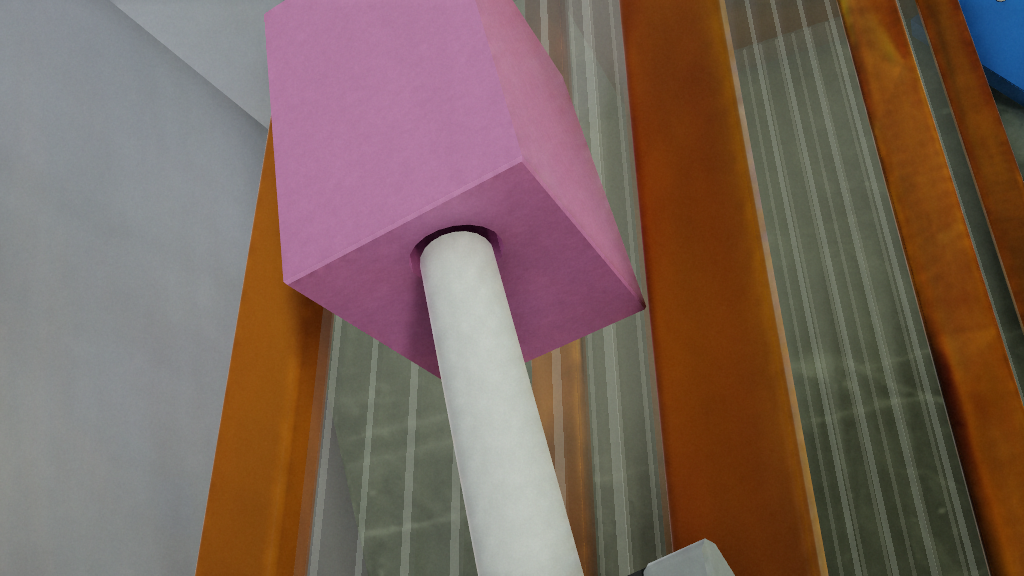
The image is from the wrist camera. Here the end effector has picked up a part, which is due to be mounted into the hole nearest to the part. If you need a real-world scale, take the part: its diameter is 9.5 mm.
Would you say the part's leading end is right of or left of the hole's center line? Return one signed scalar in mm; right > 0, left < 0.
-0.1

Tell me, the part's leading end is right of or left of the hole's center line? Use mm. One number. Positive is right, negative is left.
-0.1

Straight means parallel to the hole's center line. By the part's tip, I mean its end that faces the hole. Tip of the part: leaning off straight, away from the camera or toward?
Away

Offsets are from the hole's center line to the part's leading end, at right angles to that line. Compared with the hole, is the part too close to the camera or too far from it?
Too close

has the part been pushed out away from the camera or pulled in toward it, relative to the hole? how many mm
pulled in toward the camera, 1.6 mm
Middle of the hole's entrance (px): (456, 255)
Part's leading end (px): (457, 259)
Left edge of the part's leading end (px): (420, 267)
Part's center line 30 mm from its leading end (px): (503, 459)
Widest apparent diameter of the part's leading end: 75 px
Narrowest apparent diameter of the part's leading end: 53 px
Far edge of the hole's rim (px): (462, 281)
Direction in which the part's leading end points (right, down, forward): [-0.21, -0.71, 0.67]
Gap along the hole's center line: 1.7 mm
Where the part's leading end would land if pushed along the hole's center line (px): (454, 248)
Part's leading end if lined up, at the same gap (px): (459, 266)
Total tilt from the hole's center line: 9 deg
